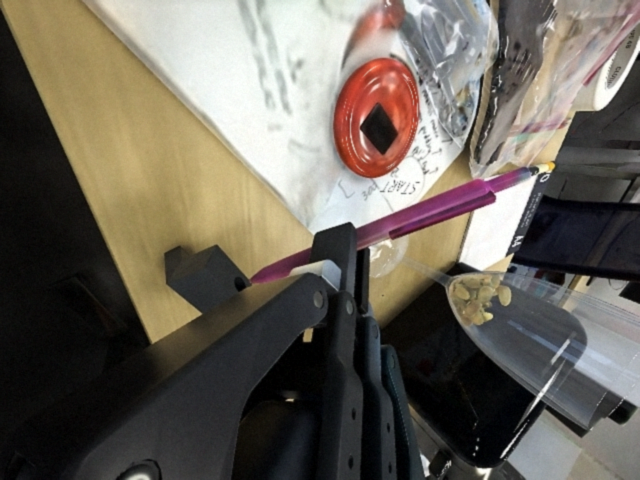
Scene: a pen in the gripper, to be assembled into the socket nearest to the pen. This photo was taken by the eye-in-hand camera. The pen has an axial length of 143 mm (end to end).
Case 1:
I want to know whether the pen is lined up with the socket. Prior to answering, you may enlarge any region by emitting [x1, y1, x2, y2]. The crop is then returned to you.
[200, 220, 310, 330]
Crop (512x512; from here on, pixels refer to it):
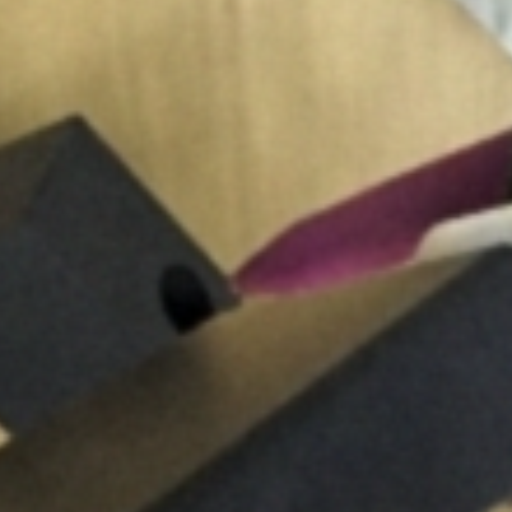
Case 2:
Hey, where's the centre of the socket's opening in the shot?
[187, 302]
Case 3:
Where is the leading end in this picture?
[234, 285]
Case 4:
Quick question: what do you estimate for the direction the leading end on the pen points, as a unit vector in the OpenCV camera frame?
[-0.85, 0.35, 0.40]
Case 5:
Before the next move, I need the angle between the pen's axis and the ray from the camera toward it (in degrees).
47.9
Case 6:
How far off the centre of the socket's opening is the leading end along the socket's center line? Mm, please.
13 mm
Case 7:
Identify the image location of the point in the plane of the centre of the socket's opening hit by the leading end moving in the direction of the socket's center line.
[155, 316]
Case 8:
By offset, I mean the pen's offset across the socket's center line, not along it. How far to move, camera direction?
8 mm away from the camera.
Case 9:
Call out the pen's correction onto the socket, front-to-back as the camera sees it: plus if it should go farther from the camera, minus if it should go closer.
+8 mm
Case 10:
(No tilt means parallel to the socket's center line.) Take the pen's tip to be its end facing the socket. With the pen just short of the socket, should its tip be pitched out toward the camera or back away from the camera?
Out toward the camera
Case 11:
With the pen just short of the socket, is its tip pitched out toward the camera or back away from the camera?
Back away from the camera
